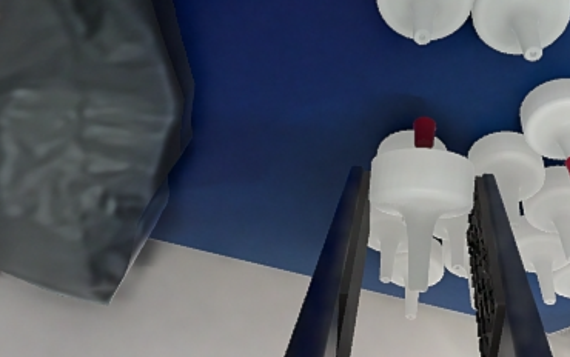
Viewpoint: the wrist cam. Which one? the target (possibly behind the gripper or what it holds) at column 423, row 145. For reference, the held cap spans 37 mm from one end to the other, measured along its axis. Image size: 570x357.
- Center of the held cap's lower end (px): (422, 165)
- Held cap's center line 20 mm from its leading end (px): (420, 228)
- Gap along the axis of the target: 0.96 cm
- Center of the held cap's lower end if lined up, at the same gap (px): (422, 166)
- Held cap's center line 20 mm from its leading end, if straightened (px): (420, 216)
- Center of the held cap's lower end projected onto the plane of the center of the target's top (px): (423, 144)
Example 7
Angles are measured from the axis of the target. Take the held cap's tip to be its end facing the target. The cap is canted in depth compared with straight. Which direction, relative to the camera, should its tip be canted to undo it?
Away from the camera
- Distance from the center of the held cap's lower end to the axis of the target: 0.02 cm
